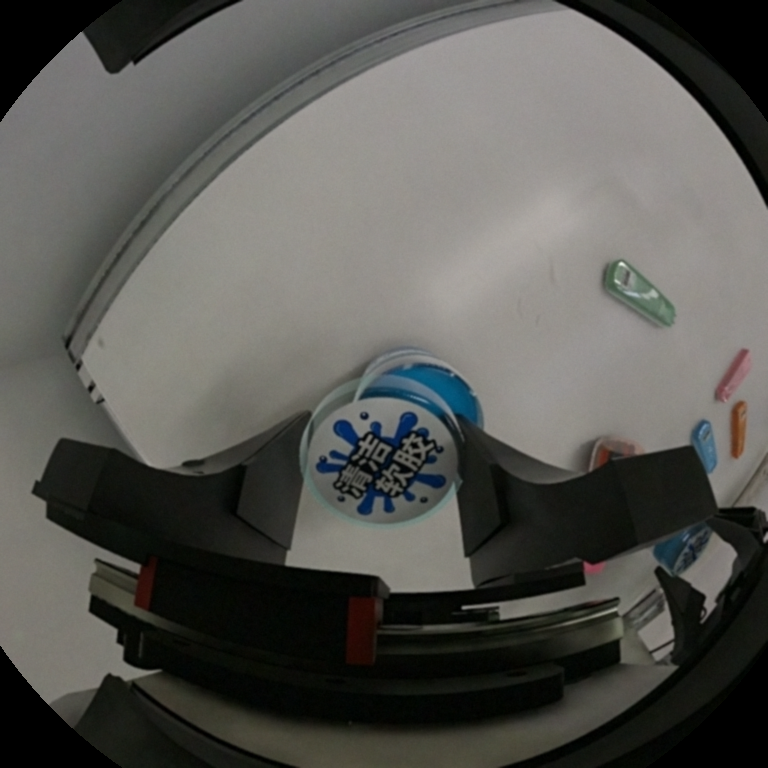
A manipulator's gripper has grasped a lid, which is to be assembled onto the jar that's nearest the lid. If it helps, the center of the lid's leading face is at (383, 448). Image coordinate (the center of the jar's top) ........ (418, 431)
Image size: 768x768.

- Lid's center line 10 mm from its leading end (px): (382, 460)
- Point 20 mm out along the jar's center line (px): (424, 449)
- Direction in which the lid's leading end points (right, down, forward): [0.02, -0.30, 0.95]
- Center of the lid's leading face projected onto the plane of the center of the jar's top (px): (383, 438)
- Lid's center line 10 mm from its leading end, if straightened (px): (383, 459)
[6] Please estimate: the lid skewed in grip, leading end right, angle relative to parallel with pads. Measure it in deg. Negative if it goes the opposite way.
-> -1
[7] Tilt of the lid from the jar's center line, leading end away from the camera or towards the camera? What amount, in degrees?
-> 5° towards
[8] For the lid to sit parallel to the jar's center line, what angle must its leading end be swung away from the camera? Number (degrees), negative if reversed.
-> 5
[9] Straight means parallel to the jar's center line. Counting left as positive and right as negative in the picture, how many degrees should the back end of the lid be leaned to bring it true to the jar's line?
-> -2°
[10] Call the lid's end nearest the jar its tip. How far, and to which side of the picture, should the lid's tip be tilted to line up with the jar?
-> 2° to the left
